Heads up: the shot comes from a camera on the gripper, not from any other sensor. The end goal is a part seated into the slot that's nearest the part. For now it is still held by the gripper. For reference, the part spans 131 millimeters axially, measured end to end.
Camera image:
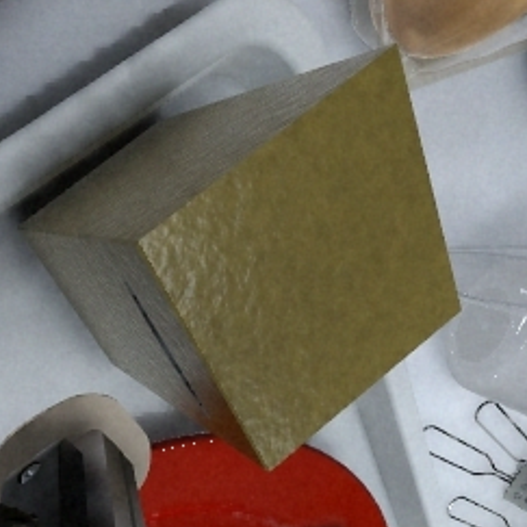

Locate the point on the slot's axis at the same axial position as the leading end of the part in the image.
[112, 399]

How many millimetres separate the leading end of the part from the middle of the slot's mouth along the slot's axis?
16.3 mm

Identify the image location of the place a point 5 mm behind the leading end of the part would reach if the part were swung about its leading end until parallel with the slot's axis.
[113, 432]

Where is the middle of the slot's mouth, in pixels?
[168, 354]

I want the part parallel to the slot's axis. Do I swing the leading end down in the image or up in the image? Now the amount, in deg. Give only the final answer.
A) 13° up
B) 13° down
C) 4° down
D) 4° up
C

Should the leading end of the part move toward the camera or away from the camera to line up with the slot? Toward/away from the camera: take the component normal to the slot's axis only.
away

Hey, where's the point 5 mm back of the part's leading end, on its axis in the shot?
[115, 434]

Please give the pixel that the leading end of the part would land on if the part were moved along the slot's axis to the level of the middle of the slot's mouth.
[191, 370]

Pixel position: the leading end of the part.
[132, 418]

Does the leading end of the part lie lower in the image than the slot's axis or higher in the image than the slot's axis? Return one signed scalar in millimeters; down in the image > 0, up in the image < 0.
5.8

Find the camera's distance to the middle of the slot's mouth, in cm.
12.8 cm
